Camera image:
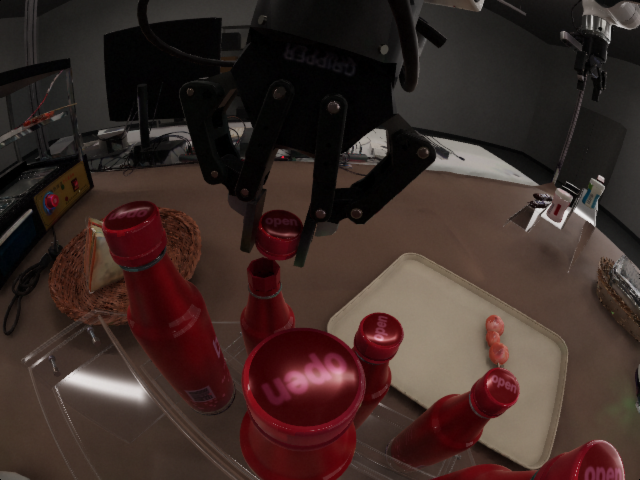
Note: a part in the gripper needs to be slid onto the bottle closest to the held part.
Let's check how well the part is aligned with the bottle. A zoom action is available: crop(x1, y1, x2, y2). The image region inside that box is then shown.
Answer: crop(210, 180, 330, 300)
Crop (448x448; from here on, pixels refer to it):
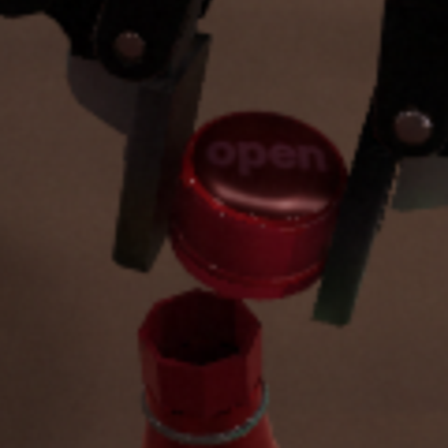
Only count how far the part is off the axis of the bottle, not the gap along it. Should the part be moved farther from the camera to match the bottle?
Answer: Yes
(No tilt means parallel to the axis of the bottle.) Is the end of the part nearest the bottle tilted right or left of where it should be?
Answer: left
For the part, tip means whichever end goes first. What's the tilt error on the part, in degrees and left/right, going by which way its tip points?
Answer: 8° left
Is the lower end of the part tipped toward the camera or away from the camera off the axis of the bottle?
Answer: Away
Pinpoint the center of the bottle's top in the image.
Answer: [199, 328]
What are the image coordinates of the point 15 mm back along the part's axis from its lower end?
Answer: [264, 173]
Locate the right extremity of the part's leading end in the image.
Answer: [334, 239]
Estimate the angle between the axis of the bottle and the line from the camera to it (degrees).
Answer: 48 degrees
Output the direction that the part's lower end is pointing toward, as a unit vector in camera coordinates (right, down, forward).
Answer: [-0.25, 0.67, 0.70]
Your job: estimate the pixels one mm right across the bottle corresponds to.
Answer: 5.2
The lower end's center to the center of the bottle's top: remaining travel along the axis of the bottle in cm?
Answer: 2.65 cm
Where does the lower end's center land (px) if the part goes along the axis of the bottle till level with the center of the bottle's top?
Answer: [253, 346]
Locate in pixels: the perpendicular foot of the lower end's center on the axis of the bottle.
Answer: [193, 216]
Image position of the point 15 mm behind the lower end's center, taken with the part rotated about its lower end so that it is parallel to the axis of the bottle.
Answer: [252, 161]
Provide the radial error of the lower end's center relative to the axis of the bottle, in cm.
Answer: 1.17 cm
